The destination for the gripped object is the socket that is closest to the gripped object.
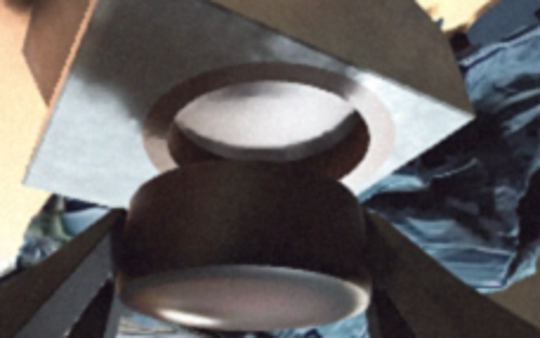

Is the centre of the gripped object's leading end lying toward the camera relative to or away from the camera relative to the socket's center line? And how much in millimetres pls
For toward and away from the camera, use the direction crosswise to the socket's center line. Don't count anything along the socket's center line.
Toward, 5.1 mm
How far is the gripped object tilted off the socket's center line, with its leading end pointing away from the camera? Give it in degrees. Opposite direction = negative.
-3
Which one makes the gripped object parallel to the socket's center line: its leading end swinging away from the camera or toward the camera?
Away
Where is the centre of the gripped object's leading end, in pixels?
[245, 214]
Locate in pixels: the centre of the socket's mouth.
[267, 148]
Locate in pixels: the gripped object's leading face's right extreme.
[360, 215]
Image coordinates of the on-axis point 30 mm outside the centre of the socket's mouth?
[269, 256]
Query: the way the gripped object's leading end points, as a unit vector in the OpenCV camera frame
[0.02, -0.80, 0.60]
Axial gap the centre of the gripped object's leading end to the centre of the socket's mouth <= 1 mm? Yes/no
No
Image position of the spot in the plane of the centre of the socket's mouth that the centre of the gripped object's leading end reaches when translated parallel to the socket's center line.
[246, 137]
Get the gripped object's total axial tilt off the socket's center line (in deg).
4°
